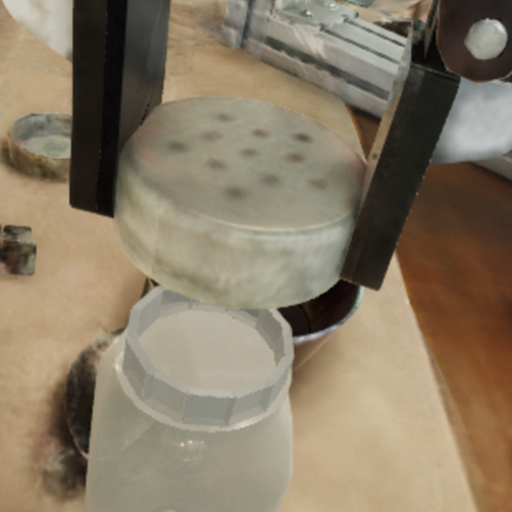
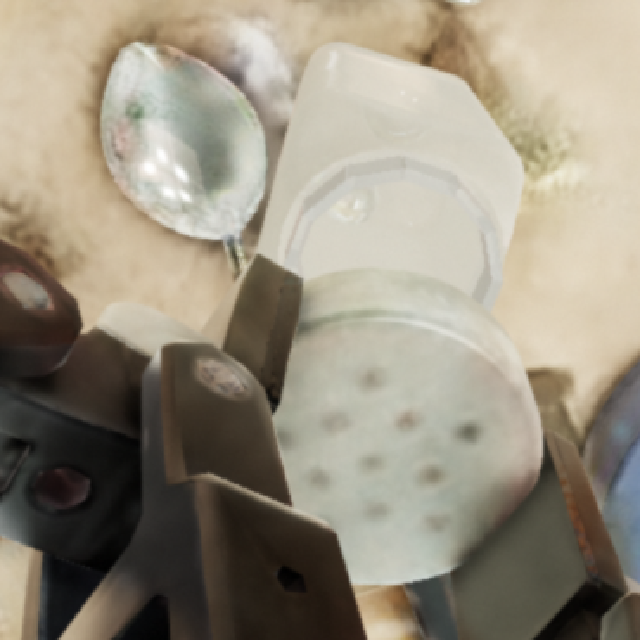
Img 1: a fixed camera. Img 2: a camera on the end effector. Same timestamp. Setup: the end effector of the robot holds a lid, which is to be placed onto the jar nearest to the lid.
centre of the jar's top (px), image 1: (212, 332)
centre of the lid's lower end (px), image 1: (235, 232)
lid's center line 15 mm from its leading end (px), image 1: (250, 158)
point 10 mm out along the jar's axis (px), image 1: (221, 296)
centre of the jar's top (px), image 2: (394, 274)
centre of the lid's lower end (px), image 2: (375, 401)
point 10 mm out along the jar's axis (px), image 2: (397, 297)
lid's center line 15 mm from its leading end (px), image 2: (376, 457)
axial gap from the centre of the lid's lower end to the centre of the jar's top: 31.9 mm
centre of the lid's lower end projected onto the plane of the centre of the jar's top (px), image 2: (369, 314)
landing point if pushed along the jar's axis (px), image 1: (205, 358)

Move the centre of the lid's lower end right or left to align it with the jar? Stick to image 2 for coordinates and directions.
right

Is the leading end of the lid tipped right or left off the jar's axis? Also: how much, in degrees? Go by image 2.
right, 1 deg

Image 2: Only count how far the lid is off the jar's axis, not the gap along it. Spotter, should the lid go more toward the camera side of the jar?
Yes

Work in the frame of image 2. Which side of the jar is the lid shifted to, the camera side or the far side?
The far side, 6.4 mm.

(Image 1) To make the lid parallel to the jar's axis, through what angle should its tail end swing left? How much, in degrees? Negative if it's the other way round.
-1
